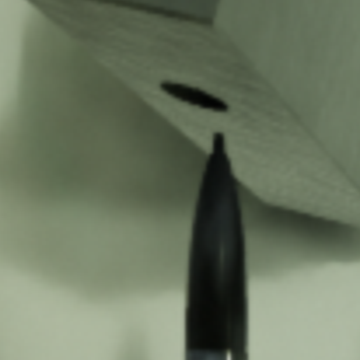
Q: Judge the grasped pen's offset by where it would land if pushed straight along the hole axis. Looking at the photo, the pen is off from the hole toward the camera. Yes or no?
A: Yes
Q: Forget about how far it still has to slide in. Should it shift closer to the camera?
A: No
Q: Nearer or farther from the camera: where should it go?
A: farther
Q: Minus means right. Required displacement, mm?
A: 4.5 mm
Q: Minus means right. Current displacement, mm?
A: -4.5 mm
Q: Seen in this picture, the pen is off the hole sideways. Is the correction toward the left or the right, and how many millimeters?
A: Toward the left, 4.5 mm
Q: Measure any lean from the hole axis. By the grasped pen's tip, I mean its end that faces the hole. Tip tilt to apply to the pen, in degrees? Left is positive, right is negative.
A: -15°
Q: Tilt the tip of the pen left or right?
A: Right
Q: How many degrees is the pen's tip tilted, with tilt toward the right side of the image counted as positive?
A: -15°
